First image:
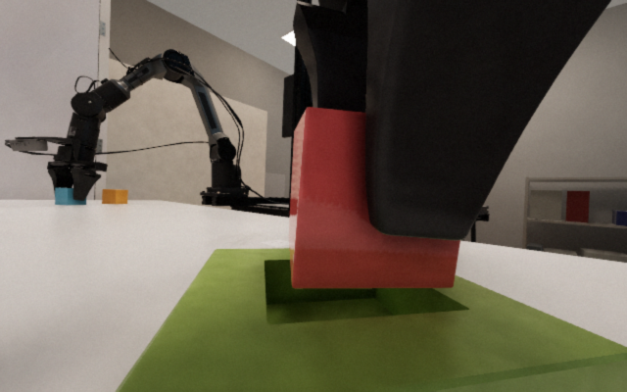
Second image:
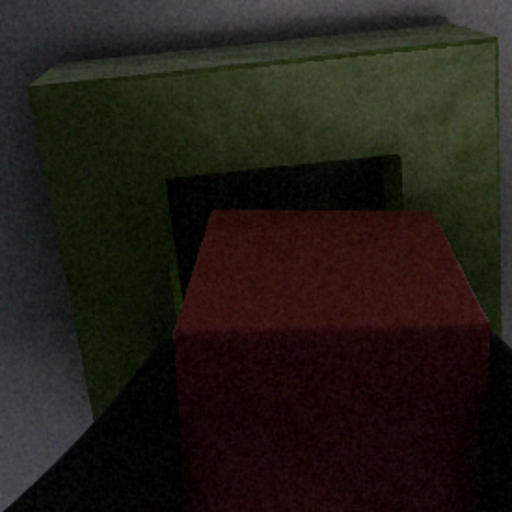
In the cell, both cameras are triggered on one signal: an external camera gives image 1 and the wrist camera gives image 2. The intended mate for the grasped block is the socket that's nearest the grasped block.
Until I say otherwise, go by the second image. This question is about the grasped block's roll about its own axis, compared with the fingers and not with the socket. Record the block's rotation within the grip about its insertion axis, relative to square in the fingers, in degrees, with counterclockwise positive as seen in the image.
-3°

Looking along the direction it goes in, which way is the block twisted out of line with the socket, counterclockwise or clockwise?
It's twisted 5° clockwise out of line.

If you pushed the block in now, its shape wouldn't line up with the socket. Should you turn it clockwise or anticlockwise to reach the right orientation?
Turn it anticlockwise.

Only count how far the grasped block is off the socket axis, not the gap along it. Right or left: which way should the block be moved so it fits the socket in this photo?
left

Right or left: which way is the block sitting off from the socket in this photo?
right

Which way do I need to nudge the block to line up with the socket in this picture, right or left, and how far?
Left, 4 mm

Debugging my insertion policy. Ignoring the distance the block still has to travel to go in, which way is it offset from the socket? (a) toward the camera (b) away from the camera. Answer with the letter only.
b

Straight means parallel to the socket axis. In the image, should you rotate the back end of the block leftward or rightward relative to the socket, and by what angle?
Rightward, 7°

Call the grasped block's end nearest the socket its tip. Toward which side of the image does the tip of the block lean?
Right

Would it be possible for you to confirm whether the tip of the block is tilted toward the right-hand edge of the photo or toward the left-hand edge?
It is tilted toward the right-hand edge.
